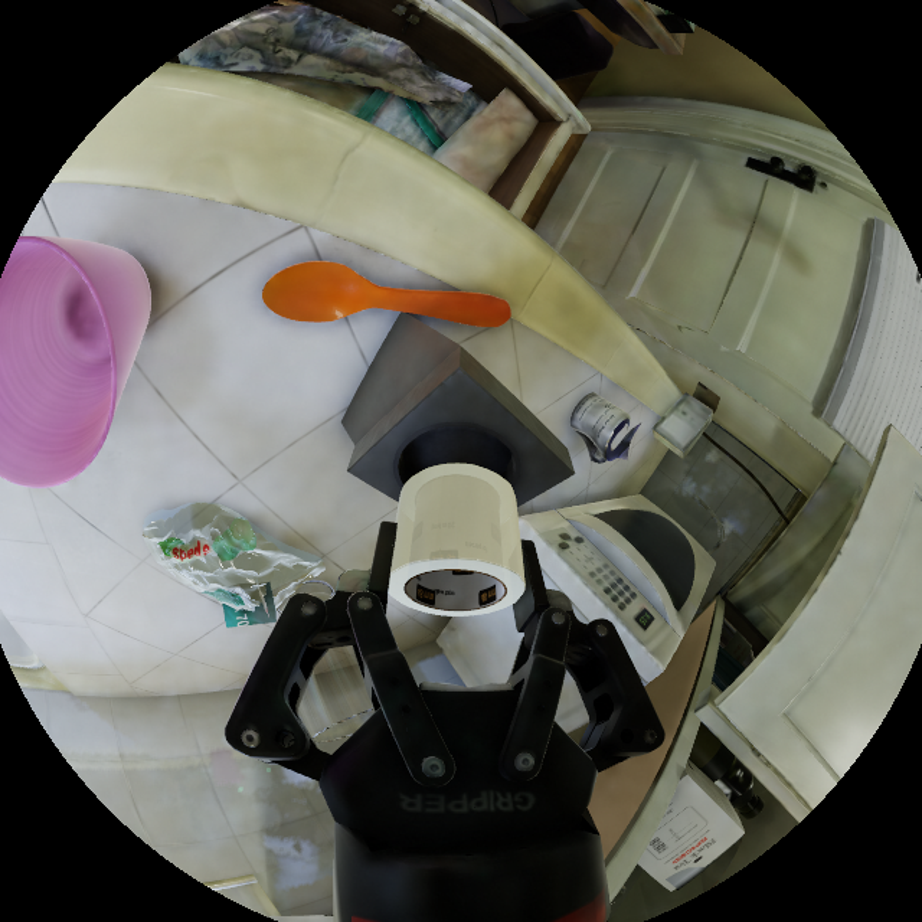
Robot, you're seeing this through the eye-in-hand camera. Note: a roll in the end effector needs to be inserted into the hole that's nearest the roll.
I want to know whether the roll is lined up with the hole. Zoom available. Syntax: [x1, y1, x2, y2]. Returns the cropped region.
[340, 370, 630, 660]
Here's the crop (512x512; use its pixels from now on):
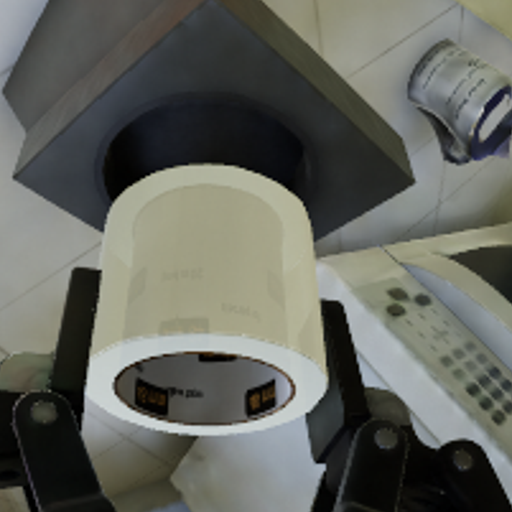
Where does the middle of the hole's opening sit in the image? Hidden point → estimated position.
(206, 181)
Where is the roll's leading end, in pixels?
(208, 237)
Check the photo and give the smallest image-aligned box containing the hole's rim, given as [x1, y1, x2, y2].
[102, 100, 309, 245]
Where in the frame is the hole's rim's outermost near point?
(208, 98)
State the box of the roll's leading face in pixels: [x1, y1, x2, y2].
[105, 163, 310, 294]
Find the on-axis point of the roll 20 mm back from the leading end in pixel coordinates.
(206, 296)
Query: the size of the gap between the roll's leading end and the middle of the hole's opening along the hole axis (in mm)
13
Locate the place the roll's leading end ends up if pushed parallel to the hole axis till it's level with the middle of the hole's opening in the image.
(209, 201)
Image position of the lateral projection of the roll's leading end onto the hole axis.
(205, 216)
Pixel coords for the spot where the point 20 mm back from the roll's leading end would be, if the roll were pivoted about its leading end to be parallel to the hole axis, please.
(206, 296)
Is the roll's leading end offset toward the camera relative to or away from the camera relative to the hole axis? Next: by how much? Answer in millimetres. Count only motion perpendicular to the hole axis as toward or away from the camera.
9 mm away
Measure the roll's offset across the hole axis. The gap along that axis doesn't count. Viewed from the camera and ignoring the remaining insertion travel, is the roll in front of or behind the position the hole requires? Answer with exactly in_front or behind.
behind
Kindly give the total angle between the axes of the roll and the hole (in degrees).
1
